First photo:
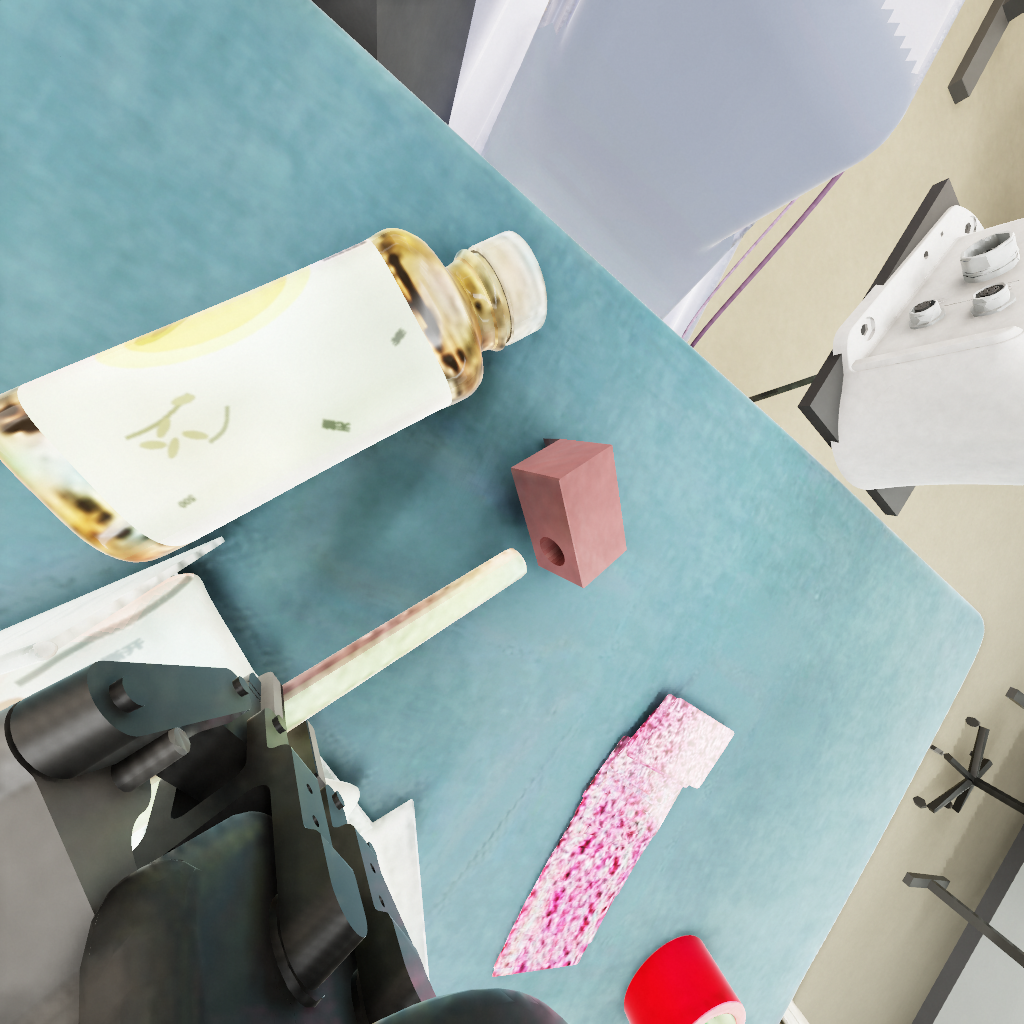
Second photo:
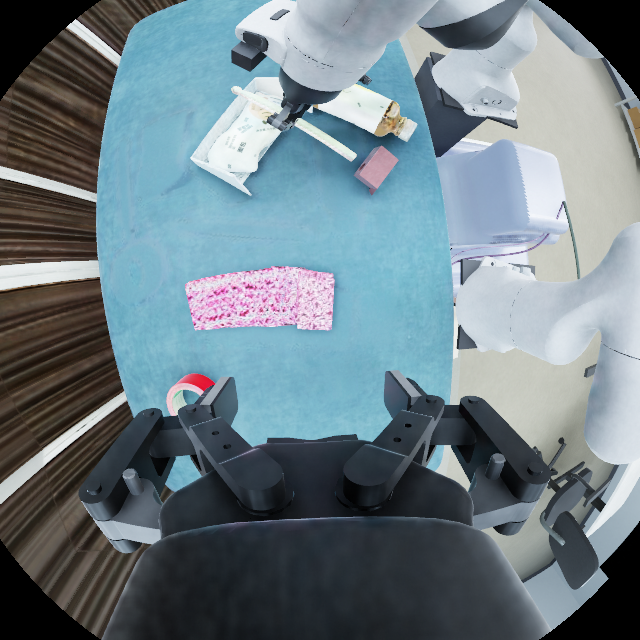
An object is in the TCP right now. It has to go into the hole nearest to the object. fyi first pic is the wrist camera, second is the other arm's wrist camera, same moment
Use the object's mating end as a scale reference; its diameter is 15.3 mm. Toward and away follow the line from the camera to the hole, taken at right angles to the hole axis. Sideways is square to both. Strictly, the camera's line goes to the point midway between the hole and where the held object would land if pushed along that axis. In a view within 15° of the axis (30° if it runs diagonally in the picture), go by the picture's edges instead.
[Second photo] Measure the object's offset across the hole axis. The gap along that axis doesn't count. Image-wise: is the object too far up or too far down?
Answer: Too far up
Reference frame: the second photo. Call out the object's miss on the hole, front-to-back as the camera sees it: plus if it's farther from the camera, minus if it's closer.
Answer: +5 mm
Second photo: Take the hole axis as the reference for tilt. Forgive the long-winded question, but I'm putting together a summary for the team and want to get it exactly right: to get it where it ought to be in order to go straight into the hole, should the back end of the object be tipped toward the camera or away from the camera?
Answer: Toward
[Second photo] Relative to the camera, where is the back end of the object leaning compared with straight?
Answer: Away from the camera
